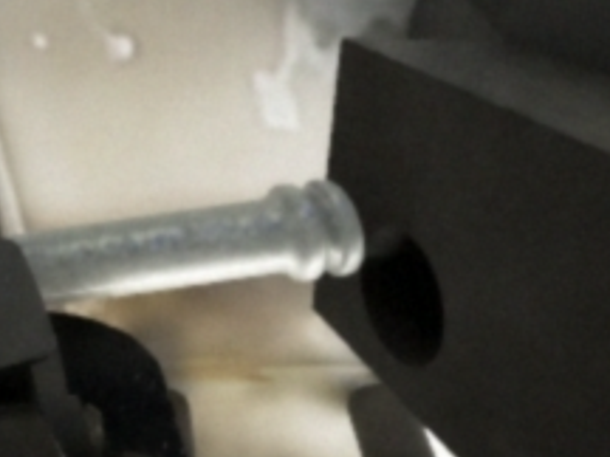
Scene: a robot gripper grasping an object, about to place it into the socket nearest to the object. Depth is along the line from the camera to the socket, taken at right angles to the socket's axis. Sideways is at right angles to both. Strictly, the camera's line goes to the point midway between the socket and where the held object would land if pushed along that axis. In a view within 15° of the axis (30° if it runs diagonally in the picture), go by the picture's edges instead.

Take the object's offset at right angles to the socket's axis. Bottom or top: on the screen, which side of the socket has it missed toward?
top

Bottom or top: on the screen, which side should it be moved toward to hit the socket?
bottom

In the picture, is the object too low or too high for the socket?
It's too high in the picture.

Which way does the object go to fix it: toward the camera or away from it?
Toward the camera, 2.5 mm.

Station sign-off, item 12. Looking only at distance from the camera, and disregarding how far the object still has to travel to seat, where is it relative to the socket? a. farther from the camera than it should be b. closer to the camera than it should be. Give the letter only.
a

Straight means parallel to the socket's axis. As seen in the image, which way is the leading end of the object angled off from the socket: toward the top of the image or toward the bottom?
top

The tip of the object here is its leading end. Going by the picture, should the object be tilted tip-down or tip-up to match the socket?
tip-down

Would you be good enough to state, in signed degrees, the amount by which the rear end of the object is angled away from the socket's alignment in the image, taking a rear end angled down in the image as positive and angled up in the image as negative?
+8°

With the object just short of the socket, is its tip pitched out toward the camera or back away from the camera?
Out toward the camera

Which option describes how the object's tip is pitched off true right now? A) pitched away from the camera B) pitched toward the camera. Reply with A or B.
B
